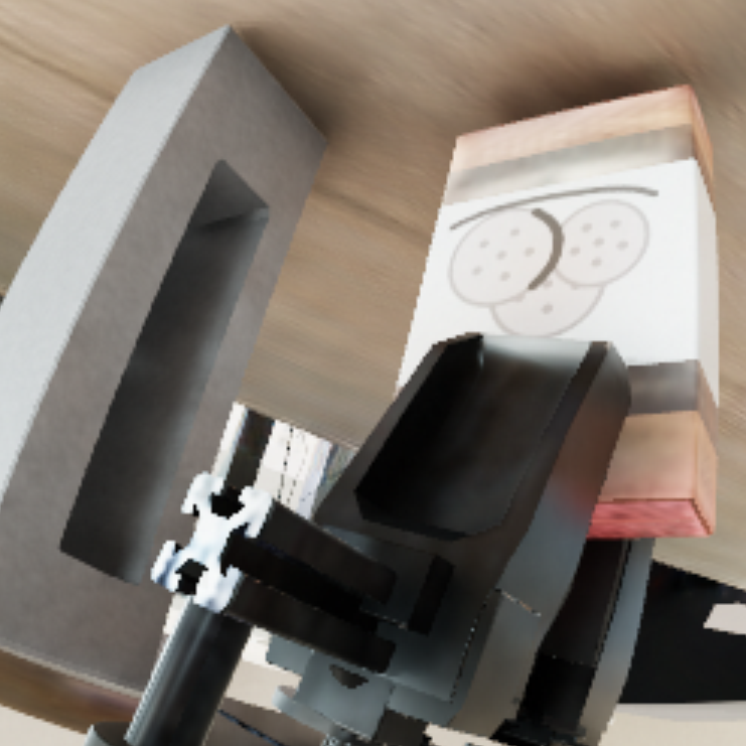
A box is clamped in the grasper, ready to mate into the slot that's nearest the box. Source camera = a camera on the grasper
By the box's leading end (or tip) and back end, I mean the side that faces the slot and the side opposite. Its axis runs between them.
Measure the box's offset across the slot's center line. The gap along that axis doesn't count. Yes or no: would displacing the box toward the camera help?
Yes

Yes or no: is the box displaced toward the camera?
No

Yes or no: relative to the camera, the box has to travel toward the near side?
Yes

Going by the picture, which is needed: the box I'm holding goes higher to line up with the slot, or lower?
lower

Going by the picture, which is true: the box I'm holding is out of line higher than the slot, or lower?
higher

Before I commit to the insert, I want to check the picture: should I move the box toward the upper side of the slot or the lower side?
Move it toward the lower side in the picture.
